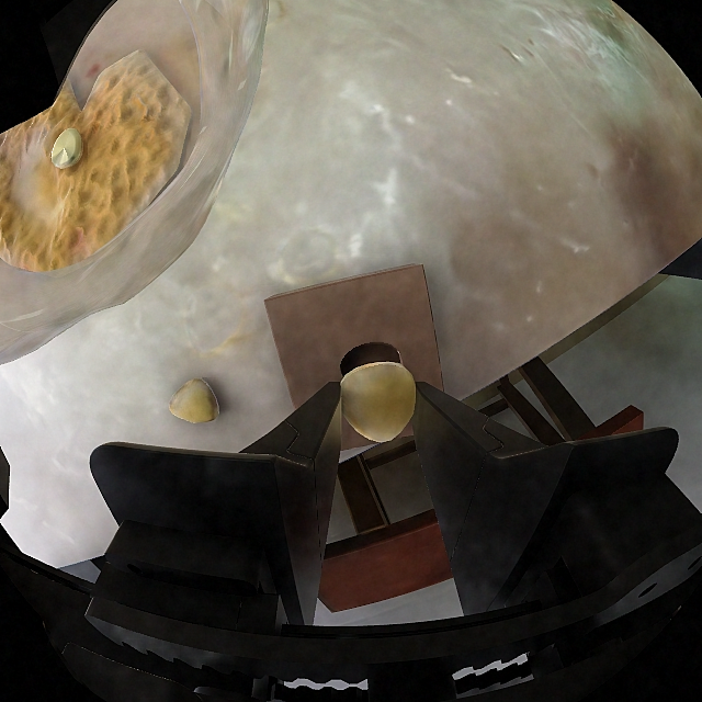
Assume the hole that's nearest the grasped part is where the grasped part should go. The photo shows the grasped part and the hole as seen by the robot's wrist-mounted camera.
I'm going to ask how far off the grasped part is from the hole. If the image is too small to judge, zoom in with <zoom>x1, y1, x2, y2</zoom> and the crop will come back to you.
<zoom>310, 290, 510, 490</zoom>
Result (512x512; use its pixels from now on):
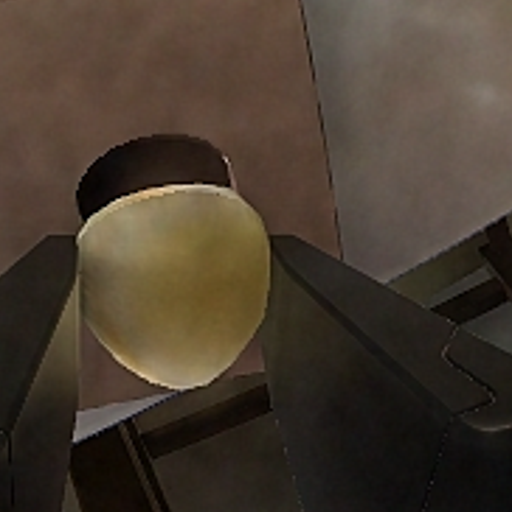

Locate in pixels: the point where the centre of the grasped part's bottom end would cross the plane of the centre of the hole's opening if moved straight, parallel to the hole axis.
[155, 196]

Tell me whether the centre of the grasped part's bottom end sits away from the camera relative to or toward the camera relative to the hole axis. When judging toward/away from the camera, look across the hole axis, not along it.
Toward

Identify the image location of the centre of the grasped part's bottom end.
[175, 266]

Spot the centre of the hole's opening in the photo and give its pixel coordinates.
[162, 221]

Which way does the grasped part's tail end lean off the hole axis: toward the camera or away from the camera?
Away

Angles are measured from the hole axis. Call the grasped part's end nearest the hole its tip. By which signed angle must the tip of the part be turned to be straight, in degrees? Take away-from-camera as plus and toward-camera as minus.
+11°

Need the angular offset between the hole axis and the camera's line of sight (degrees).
20

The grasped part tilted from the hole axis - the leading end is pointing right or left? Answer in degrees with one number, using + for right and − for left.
3

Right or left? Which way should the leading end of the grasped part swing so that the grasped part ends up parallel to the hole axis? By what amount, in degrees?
3° left

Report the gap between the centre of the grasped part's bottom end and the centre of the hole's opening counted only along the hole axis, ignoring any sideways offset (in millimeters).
31

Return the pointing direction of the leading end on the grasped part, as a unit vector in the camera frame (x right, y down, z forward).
[-0.03, -0.44, 0.90]

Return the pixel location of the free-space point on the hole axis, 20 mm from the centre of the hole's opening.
[175, 266]

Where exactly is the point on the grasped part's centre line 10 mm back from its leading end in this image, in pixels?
[183, 311]

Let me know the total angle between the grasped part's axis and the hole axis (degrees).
12
